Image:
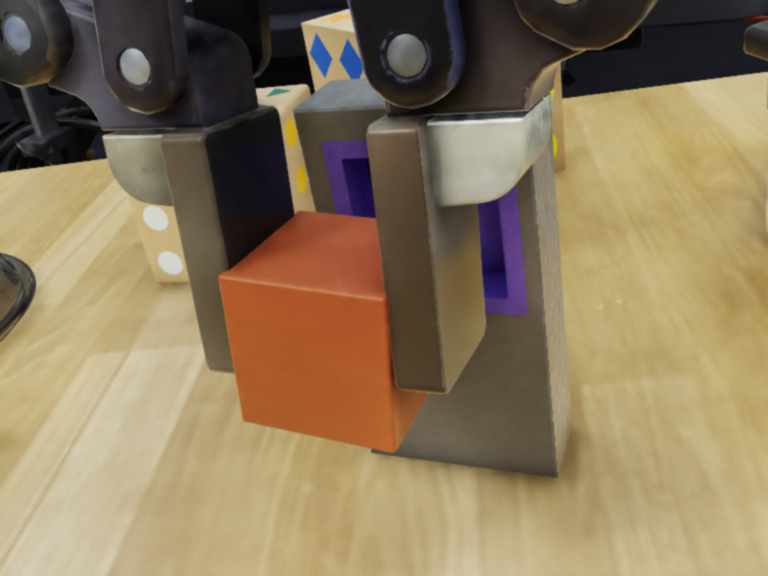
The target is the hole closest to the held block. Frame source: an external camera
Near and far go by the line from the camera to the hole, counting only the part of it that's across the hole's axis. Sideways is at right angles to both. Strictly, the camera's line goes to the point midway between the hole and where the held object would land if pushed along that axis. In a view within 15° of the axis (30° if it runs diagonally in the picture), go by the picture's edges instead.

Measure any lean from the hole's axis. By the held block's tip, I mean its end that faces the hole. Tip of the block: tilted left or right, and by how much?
Right by 3°
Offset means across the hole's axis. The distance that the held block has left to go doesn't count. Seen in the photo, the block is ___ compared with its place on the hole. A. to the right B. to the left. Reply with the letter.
B
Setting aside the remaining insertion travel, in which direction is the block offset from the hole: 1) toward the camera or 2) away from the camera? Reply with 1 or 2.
1
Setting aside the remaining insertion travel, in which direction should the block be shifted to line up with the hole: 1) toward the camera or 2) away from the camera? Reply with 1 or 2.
2
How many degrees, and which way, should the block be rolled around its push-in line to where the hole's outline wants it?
5° counterclockwise.
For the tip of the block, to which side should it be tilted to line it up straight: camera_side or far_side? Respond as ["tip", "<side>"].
["tip", "camera_side"]
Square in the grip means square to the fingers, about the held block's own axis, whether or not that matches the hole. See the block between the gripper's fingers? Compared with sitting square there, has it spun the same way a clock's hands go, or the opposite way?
It has spun the same way as a clock's hands, by 5°.
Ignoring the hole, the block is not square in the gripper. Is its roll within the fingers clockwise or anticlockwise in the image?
Clockwise
